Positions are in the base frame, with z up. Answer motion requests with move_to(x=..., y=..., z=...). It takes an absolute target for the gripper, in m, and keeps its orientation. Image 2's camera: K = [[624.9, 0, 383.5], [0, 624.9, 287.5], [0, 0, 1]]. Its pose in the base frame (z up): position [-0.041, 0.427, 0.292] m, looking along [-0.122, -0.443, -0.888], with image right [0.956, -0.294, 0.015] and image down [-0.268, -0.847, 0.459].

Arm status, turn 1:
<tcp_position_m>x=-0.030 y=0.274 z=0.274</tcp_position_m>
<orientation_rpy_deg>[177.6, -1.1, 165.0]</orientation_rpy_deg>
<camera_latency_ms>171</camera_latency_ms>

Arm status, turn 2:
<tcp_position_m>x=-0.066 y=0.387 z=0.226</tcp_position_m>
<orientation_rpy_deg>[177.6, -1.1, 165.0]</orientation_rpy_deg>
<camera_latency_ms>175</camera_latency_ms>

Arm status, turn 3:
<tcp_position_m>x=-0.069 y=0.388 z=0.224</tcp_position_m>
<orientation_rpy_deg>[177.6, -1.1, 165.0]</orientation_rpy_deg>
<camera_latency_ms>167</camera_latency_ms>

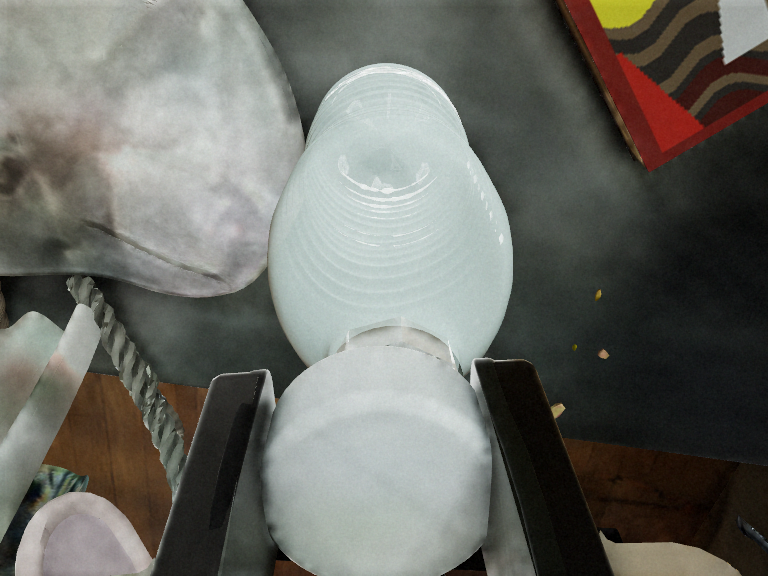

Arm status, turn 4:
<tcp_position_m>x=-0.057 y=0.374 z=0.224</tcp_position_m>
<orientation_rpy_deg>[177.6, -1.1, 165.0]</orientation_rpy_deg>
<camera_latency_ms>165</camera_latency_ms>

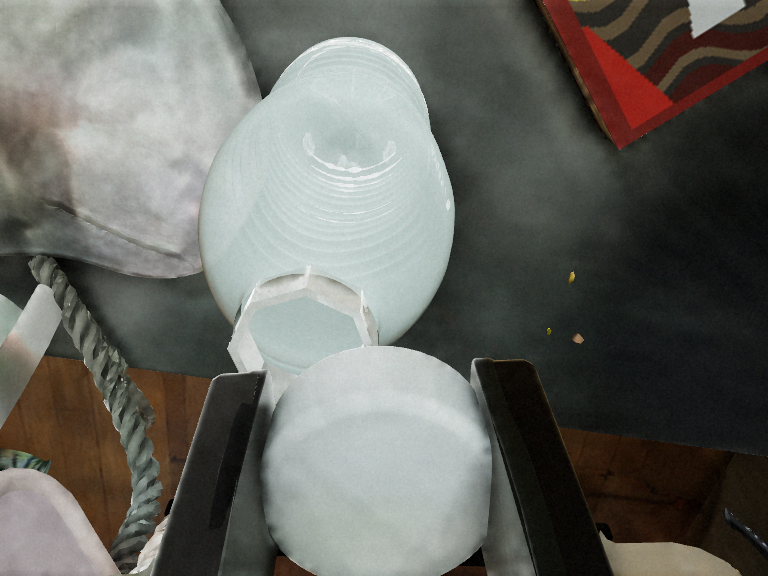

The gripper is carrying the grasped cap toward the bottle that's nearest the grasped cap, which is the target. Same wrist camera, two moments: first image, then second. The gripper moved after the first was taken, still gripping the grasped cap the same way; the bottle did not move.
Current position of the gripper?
x=-0.057 y=0.374 z=0.224
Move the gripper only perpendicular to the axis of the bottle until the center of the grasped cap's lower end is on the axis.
move_to(x=-0.069, y=0.377, z=0.224)
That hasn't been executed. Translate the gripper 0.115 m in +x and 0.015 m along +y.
move_to(x=0.058, y=0.389, z=0.224)
